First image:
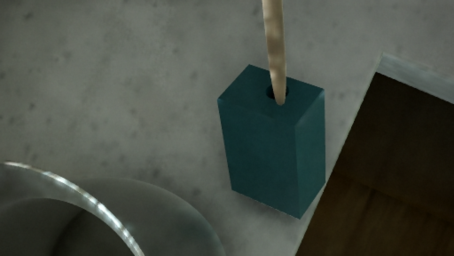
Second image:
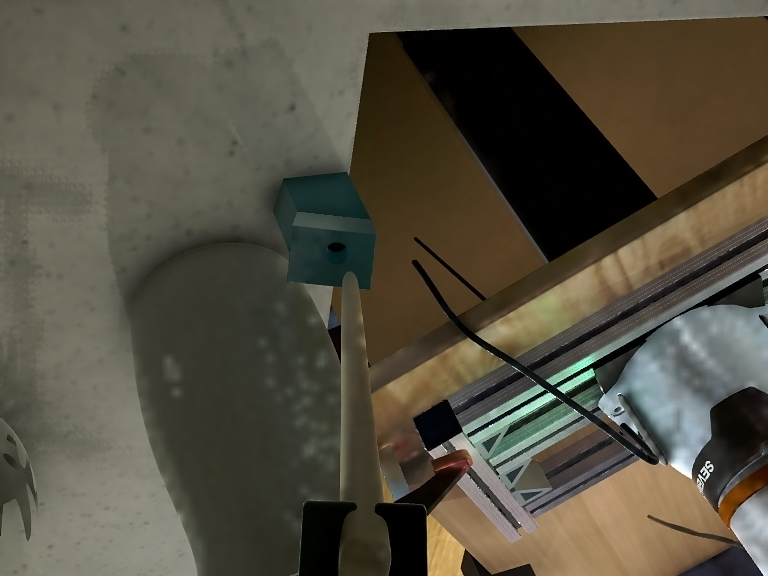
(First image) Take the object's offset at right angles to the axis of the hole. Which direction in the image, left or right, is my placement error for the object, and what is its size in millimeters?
Right, 0.8 mm
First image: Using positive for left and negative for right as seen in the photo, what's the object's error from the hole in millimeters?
-0.8 mm
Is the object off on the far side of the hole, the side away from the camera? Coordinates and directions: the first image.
No
